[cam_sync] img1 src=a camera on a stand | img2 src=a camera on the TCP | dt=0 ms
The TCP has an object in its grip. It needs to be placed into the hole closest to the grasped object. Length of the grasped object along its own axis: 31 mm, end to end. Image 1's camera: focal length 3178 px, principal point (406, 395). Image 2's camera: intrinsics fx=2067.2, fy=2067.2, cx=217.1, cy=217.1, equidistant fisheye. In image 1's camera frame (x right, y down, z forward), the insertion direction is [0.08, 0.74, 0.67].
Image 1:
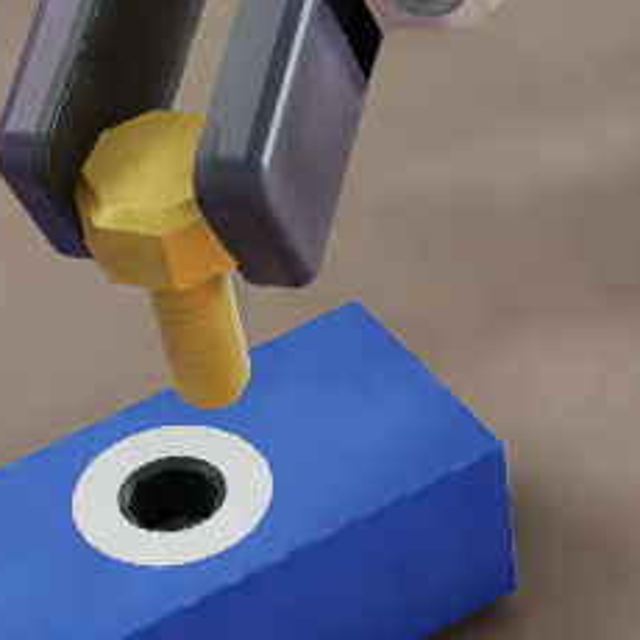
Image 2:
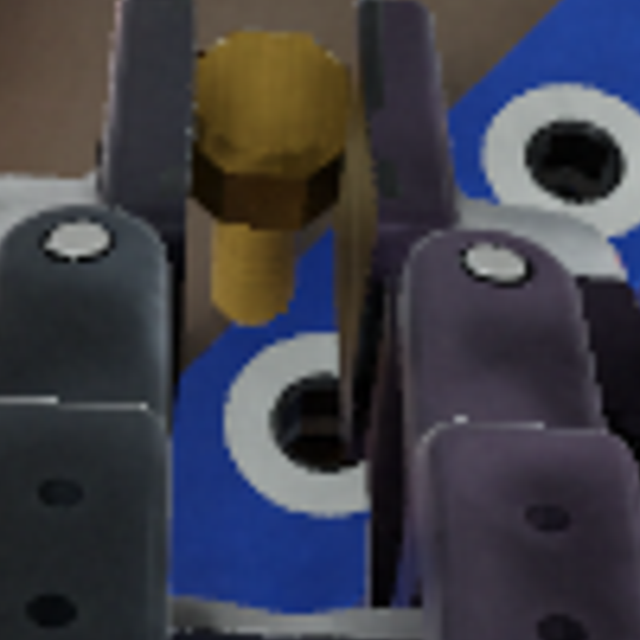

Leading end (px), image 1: (214, 387)
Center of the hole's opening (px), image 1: (172, 494)
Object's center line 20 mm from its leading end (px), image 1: (177, 243)
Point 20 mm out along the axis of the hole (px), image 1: (145, 350)
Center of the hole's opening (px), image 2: (325, 422)
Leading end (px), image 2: (251, 300)
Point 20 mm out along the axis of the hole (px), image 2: (339, 328)
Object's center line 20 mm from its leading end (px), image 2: (263, 169)
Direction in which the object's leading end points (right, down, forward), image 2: [-0.04, 0.61, 0.79]
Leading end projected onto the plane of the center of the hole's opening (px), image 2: (244, 392)
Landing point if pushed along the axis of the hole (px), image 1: (237, 527)

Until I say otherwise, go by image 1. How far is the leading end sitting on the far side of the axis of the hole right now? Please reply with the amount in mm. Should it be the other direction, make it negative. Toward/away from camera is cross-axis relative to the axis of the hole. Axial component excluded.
-6.6

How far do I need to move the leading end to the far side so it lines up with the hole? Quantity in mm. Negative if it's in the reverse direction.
6.6

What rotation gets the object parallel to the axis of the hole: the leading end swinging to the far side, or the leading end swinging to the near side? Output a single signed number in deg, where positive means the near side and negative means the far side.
4

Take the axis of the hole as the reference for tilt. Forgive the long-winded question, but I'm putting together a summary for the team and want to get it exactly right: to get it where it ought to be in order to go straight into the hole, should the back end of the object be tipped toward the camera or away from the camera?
Away

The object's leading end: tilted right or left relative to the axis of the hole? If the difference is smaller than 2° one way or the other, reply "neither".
Right

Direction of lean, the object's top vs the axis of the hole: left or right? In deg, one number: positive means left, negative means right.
3
